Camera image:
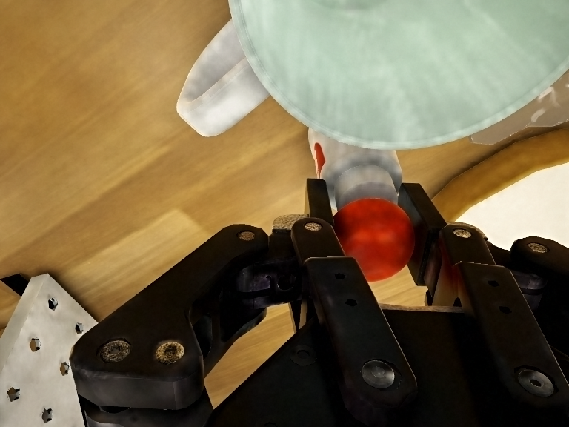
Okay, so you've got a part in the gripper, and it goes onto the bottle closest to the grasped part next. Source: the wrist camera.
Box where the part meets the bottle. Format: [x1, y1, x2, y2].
[280, 140, 430, 290]
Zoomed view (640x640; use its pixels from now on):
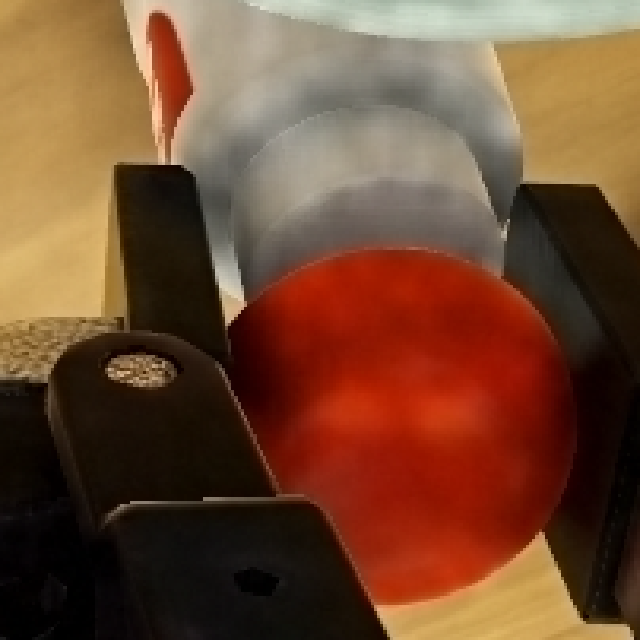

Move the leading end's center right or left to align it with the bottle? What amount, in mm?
right, 2.6 mm

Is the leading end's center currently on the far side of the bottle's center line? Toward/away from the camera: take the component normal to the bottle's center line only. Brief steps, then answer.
Leading end at (377, 411), bottle at (375, 281)
Gap along the axis ≈ 11.8 mm
Pushed straight on, it lands at (351, 313)
Its miss has a component of 24.7 px away from the camera
Scale that way ≈ 8.6 px/mm
Offset = 24.7 / 8.6 = 2.9 mm
=> yes

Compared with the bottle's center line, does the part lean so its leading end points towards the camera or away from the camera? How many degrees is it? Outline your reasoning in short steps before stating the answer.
If it were straight, the part would be seen about 47° from end-on
It's seen about 32° from end-on
Its rear end leans 47 - 32 = 15° towards the camera, so its leading end points away from the camera
=> away, 15 degrees
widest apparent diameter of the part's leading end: 375 px
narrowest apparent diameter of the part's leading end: 316 px
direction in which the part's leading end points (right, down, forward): [0.01, -0.45, 0.89]
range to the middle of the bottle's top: 16.0 cm
